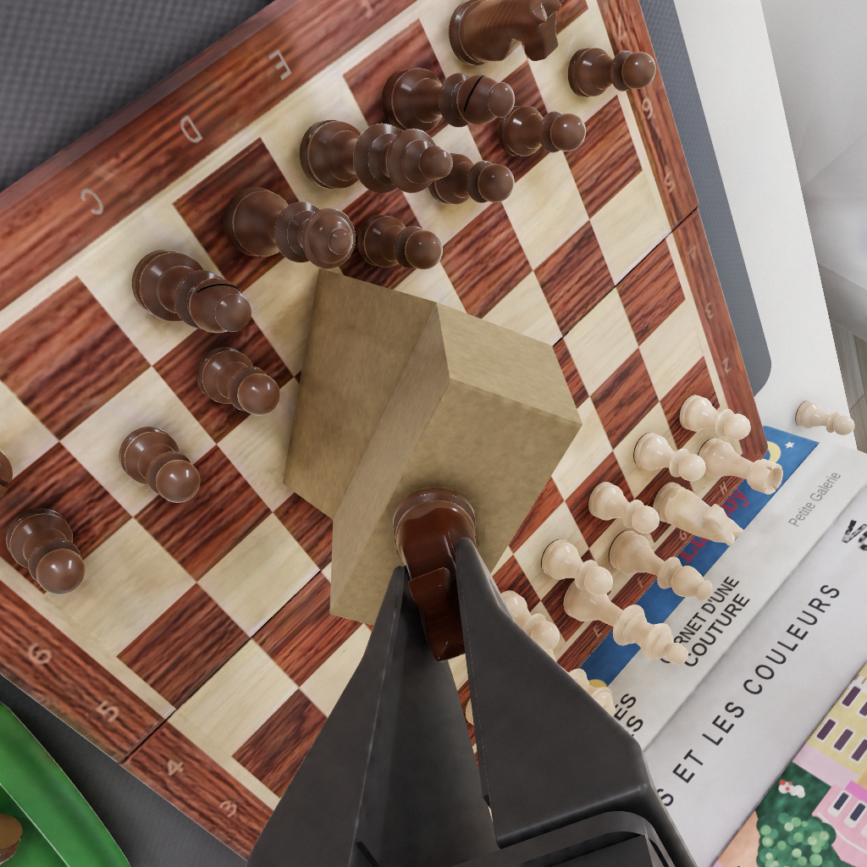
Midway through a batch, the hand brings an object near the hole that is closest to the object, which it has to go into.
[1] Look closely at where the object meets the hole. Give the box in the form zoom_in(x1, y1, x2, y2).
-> zoom_in(260, 400, 590, 730)
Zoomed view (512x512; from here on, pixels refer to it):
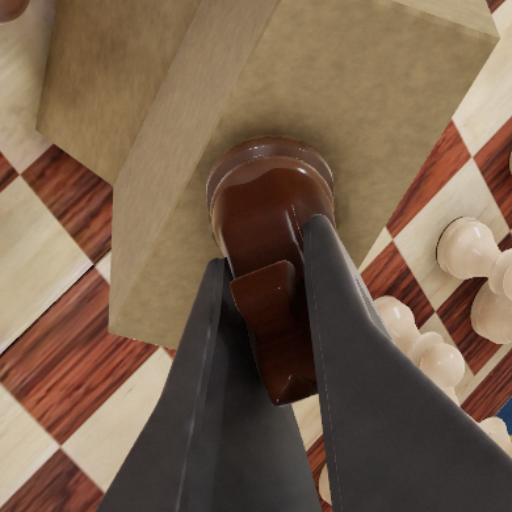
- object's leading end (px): [269, 185]
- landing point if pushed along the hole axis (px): [268, 174]
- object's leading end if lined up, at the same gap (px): [276, 230]
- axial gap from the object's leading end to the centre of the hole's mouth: 2 mm
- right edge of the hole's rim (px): [340, 211]
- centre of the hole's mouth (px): [275, 219]
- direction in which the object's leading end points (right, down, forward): [-0.07, -0.55, 0.83]
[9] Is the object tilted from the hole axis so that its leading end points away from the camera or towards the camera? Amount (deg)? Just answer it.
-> away, 0.2 degrees
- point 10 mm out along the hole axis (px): [280, 264]
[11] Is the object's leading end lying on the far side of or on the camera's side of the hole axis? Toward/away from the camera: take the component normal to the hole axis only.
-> camera's side
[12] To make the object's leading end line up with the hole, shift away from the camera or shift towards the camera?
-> away
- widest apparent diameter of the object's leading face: 127 px
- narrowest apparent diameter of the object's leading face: 99 px
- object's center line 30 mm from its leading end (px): [286, 334]
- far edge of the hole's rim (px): [280, 268]
